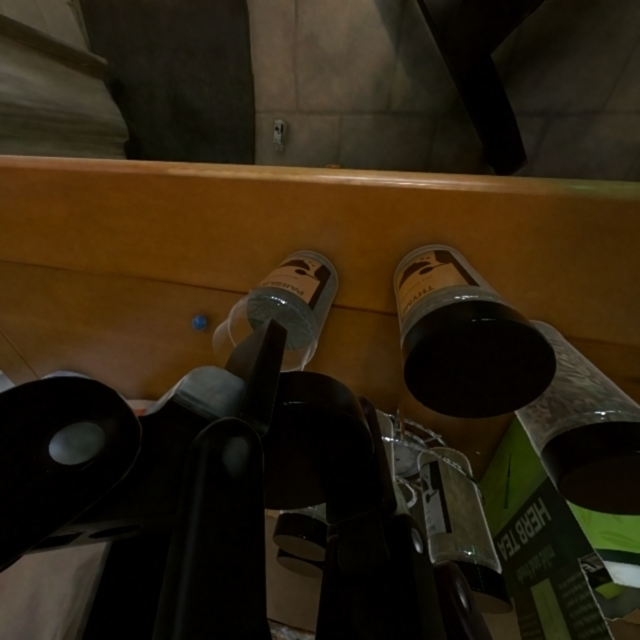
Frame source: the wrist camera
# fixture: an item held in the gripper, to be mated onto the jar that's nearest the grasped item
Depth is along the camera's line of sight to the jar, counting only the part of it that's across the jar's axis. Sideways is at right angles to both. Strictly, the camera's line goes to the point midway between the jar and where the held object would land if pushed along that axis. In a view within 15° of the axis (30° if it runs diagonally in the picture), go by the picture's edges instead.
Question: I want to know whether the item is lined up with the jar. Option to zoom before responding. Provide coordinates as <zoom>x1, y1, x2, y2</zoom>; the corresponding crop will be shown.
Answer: <zoom>200, 220, 520, 540</zoom>
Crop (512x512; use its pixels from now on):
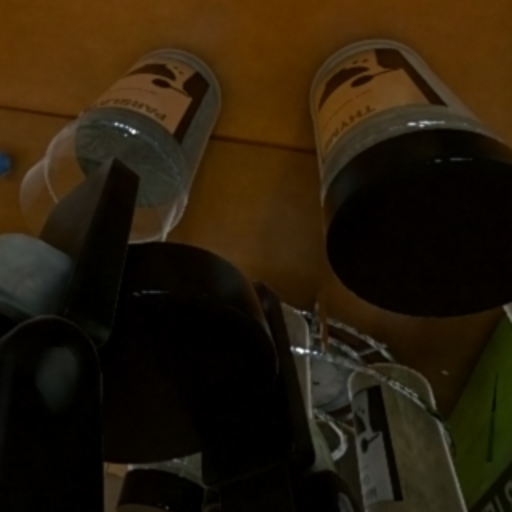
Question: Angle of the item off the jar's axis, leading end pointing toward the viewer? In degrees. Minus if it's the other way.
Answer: -14
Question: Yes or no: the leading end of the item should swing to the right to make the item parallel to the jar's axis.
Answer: Yes
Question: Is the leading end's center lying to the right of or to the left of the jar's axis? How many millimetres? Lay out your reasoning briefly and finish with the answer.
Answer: Leading end at [152, 331], jar at [111, 189]
Gap along the axis ≈ 38.7 mm
Pushed straight on, it lands at [192, 210]
Its miss has a component of 82.1 px to the right
Scale that way ≈ 3.46 px/mm
Offset = 82.1 / 3.46 = 23.7 mm
Answer: Right, 23.7 mm
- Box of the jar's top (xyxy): [42, 123, 183, 245]
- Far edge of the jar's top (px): [92, 236]
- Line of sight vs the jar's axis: 43°
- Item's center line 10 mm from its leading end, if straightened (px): [135, 380]
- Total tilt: 20°
